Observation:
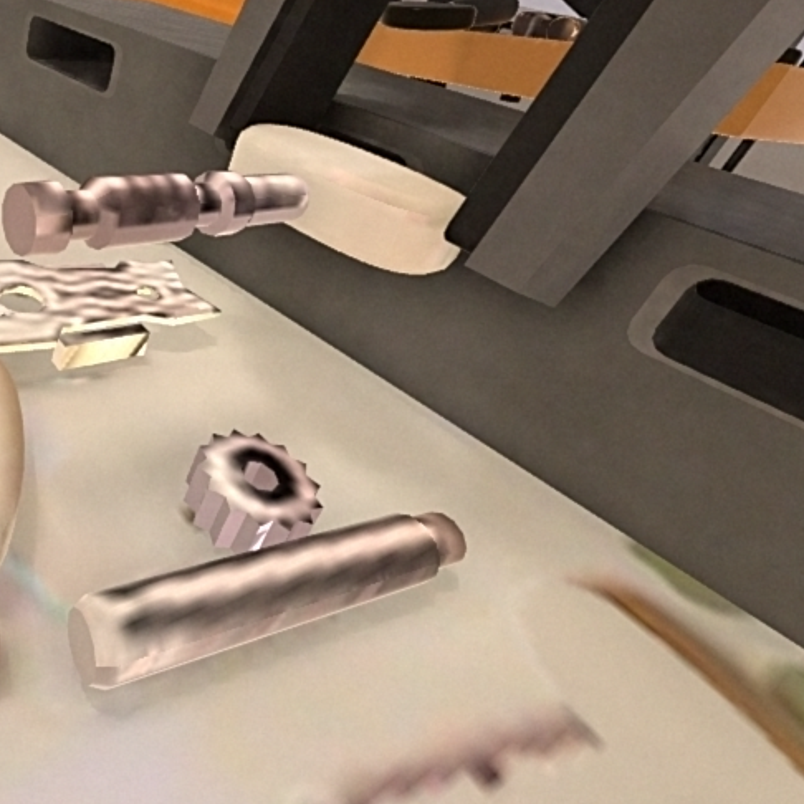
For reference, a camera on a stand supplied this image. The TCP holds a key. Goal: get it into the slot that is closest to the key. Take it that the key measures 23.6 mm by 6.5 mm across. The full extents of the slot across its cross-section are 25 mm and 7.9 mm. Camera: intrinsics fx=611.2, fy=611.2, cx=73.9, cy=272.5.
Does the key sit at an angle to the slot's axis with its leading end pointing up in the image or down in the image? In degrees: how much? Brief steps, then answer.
Leading end at x=377, y=187
30 mm back along its center line: x=155, y=206
If it were straight, that would be at x=184, y=224
The difference has a component of 19.9 px up in the image
At about 13.35 px/mm, that's 19.9 / 13.35 = 1.5 mm
Its back end leans asin(1.5 / 30) = 3° that way, so its leading end points down in the image
So: 3° down
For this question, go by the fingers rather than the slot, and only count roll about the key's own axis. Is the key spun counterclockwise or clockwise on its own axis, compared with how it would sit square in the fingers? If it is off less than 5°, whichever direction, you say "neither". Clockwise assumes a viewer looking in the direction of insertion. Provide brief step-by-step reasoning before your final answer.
Across its leading end, its midline runs from x=365, y=215 to x=390, y=157
Square in the fingers, that would run from x=364, y=215 to x=391, y=157
So it's rolled about 2° counterclockwise
So: neither
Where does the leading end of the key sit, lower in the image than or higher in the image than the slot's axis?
lower
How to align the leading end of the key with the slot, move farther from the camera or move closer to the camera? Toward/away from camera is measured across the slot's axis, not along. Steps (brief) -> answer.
Leading end at x=377, y=187, slot at x=305, y=153
Gap along the axis ≈ 8.4 mm
Pushed straight in, it lands at x=413, y=180
Its miss has a component of 105.2 px closer to the camera
Scale that way ≈ 8.3 px/mm
Offset = 105.2 / 8.3 = 12.7 mm
So: farther
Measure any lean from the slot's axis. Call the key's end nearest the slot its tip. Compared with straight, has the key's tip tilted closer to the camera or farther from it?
Closer to the camera.
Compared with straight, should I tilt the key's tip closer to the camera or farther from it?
Farther from the camera.
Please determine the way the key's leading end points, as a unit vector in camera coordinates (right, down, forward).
[0.84, -0.13, 0.53]
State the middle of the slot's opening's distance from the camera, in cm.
8.4 cm
